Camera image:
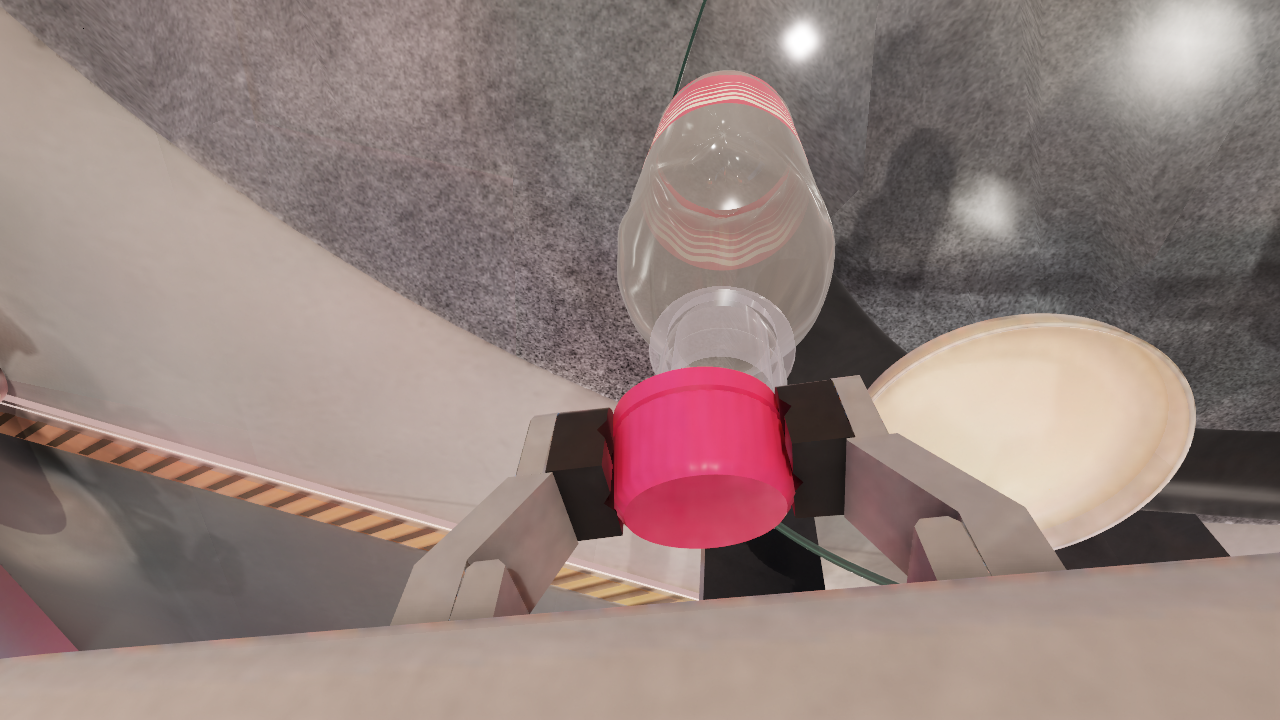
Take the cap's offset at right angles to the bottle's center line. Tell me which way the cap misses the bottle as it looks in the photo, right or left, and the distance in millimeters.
Left, 4.6 millimeters
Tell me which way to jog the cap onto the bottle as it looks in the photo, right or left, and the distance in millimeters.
Right, 4.6 millimeters
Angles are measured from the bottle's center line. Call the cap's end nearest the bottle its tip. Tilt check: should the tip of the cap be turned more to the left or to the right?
right
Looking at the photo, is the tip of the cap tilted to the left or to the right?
To the left.
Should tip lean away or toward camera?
away
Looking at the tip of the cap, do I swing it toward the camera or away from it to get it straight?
Away
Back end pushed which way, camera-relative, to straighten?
Toward the camera.
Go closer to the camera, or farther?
Farther.
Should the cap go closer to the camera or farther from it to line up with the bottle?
Farther
